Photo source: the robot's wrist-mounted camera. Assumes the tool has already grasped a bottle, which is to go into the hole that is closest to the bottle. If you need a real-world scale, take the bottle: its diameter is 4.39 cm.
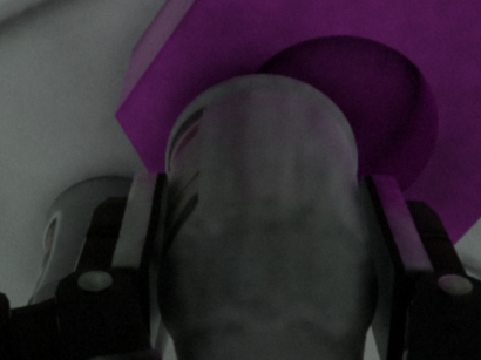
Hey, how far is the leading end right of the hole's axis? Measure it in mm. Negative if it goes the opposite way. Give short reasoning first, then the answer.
Leading end at [261, 159], hole at [334, 131]
Gap along the axis ≈ 5.9 mm
Pushed straight in, it lands at [260, 146]
Its miss has a component of 75.6 px left
Scale that way ≈ 4.24 px/mm
Offset = 75.6 / 4.24 = 17.8 mm
So: -17.8
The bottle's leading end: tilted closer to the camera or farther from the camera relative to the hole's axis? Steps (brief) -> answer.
If it were straight, the bottle would be seen about 30° from end-on
It's seen about 29° from end-on
Its back end leans 30 - 29 = 1° closer to the camera, so its leading end points farther from the camera
So: Farther
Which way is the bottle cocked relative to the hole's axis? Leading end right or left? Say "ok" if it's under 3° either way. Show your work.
Leading end at [261, 159]
50 mm back along its center line: [267, 295]
If it were straight, that would be at [269, 302]
The difference has a component of 0.4 px left
At about 5.63 px/mm, that's 0.4 / 5.63 = 0.1 mm
Its back end leans asin(0.1 / 50) = 0° that way
So: ok
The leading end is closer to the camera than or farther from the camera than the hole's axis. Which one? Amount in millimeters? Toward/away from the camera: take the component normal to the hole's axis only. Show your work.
Leading end at [261, 159], hole at [334, 131]
Gap along the axis ≈ 5.9 mm
Pushed straight in, it lands at [260, 146]
Its miss has a component of 5.9 px farther from the camera
Scale that way ≈ 3.7 px/mm
Offset = 5.9 / 3.7 = 1.6 mm
So: Farther, 1.6 mm
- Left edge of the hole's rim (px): [232, 144]
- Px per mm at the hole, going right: 4.3
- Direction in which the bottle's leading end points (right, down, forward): [0.00, -0.39, 0.92]
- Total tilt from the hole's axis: 2°
